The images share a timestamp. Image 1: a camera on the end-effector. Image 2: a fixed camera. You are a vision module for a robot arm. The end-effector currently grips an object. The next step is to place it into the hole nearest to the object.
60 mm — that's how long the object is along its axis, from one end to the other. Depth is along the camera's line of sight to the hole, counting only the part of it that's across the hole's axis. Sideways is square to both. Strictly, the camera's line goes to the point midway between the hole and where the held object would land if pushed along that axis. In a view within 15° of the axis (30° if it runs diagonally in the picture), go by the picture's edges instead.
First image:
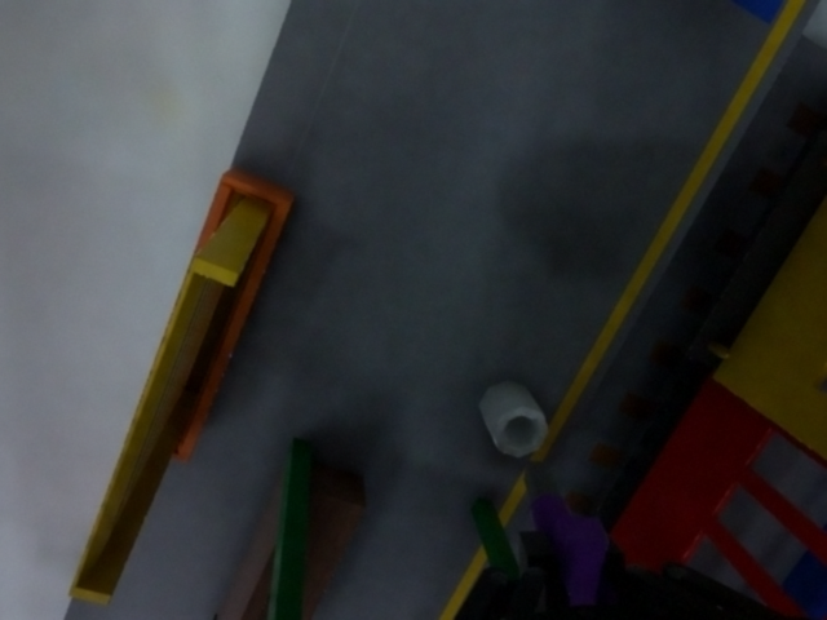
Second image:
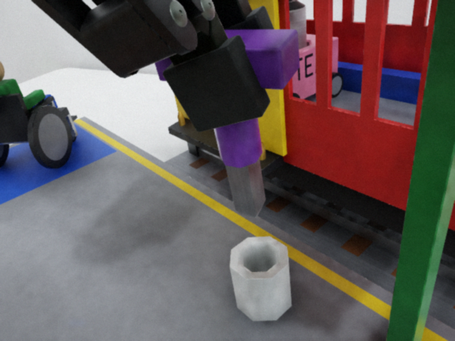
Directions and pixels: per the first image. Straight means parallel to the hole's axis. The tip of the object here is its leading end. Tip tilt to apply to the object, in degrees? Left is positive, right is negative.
+6°
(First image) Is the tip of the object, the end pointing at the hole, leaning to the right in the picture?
Yes
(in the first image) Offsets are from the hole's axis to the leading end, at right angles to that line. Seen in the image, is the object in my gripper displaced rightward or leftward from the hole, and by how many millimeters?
Leftward, 2 mm
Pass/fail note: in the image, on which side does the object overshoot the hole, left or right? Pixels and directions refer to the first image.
Left
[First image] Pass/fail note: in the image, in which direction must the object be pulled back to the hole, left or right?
Right
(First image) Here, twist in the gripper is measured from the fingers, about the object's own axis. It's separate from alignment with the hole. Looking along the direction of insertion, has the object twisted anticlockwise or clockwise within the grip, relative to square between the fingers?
clockwise
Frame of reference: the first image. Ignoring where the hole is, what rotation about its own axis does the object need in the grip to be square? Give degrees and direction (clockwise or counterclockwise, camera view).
6° counterclockwise
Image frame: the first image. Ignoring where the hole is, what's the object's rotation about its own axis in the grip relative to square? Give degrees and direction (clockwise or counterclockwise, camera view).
6° clockwise
